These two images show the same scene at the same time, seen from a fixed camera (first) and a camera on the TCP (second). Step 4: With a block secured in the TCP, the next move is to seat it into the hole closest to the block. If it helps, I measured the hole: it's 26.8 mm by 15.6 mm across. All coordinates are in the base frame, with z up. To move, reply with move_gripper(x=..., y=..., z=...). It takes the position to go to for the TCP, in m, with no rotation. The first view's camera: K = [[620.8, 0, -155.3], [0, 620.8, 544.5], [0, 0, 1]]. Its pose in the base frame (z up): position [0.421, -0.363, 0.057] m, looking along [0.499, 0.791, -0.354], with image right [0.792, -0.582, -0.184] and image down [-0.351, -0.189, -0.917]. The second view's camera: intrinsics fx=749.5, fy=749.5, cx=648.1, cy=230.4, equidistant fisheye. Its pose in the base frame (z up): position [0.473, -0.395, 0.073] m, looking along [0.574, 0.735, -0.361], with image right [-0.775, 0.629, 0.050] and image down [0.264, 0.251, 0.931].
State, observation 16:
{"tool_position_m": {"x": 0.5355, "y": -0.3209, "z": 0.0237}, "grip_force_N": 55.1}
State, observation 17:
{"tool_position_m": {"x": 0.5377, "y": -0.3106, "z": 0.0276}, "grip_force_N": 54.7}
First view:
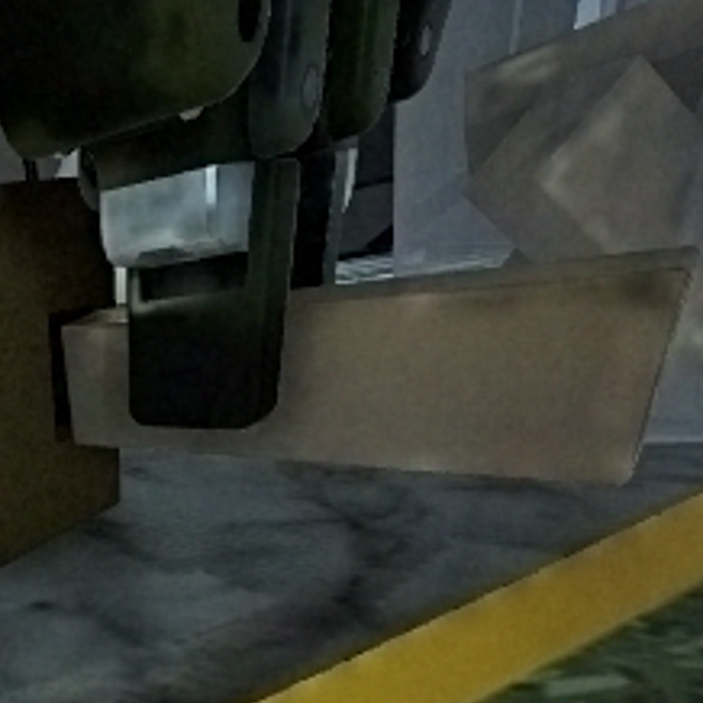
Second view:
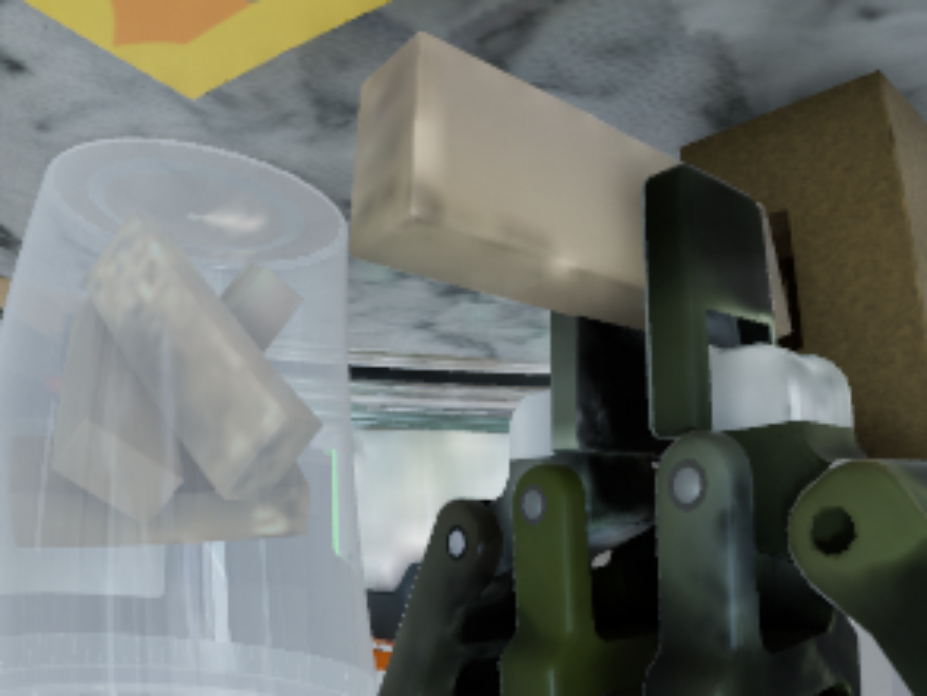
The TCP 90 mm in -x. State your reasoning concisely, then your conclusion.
Now at {"x": 0.5377, "y": -0.3106, "z": 0.0276}
Move by {"x": -0.0900, "y": 0.0000, "z": 0.0000}
x: 0.5377 - 0.0900 = 0.4477
y: -0.3106 + 0.0000 = -0.3106
z: 0.0276 + 0.0000 = 0.0276
So: move_gripper(x=0.4477, y=-0.3106, z=0.0276)
